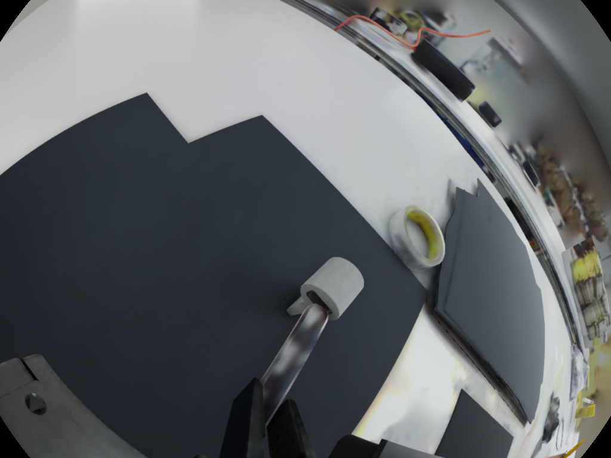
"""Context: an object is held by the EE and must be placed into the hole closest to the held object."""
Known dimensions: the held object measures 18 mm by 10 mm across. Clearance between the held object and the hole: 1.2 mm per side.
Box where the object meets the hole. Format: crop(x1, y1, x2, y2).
crop(240, 260, 350, 370)
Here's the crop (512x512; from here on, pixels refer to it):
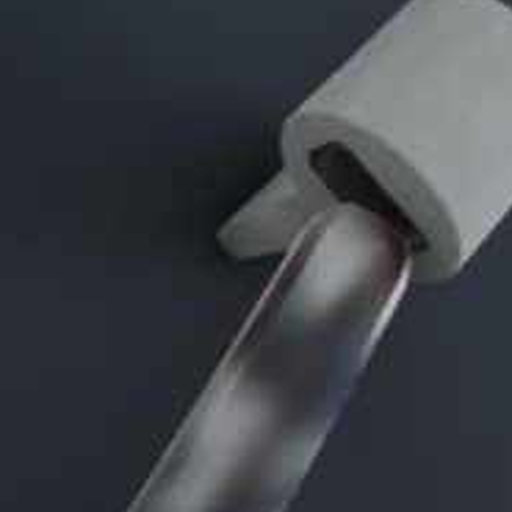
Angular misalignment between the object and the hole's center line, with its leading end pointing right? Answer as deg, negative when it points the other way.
-13
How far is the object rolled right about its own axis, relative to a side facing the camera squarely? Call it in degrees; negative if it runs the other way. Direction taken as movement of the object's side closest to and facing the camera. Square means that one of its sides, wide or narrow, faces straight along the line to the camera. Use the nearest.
12
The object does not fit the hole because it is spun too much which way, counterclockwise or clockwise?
counterclockwise
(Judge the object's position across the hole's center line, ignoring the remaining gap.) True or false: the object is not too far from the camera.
False
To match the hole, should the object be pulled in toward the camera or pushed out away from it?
Pulled in
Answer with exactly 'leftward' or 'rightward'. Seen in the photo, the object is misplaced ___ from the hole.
rightward
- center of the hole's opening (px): [366, 201]
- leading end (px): [373, 222]
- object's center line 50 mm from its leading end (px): [221, 485]
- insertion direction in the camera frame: [0.64, -0.49, 0.59]
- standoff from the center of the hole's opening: 1.0 mm
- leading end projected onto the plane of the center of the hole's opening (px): [377, 217]
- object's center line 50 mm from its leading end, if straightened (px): [159, 441]
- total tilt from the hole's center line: 13°
